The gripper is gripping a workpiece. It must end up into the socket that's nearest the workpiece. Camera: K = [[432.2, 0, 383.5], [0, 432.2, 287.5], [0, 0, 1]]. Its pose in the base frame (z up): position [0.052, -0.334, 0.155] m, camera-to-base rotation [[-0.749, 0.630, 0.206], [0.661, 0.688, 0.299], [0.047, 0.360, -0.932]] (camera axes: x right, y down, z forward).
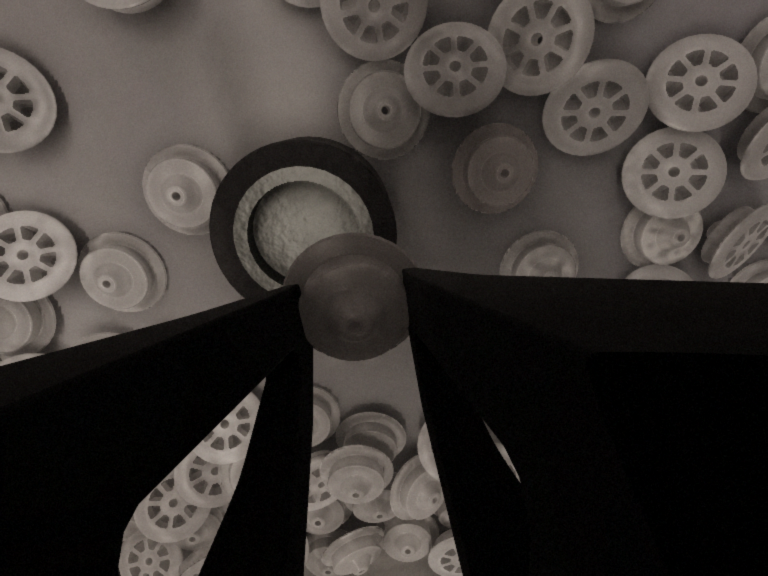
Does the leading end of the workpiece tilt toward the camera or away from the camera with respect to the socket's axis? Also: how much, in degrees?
Toward, 5 deg

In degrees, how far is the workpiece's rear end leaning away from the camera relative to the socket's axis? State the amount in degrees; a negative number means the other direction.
5

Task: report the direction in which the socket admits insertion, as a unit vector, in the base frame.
[0.00, 0.00, -1.00]

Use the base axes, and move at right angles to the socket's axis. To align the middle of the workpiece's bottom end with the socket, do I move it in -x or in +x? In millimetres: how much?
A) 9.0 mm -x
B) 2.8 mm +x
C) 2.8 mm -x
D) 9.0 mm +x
D

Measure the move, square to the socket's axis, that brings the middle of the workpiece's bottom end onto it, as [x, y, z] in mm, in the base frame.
[9.0, -11.8, 0.0]

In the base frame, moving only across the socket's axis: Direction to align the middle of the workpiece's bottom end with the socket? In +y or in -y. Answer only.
-y

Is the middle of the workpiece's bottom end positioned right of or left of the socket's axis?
Right

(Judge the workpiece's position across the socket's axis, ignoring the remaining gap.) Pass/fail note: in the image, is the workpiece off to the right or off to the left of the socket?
Off to the right

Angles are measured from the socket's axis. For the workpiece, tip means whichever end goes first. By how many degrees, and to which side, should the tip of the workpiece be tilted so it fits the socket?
3° to the right
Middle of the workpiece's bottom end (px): [354, 297]
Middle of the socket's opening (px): [304, 238]
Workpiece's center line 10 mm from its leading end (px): [355, 323]
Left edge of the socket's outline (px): [247, 223]
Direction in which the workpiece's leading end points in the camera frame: [-0.07, -0.45, 0.89]
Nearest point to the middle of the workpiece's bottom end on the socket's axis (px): [280, 285]
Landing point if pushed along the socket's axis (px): [356, 247]
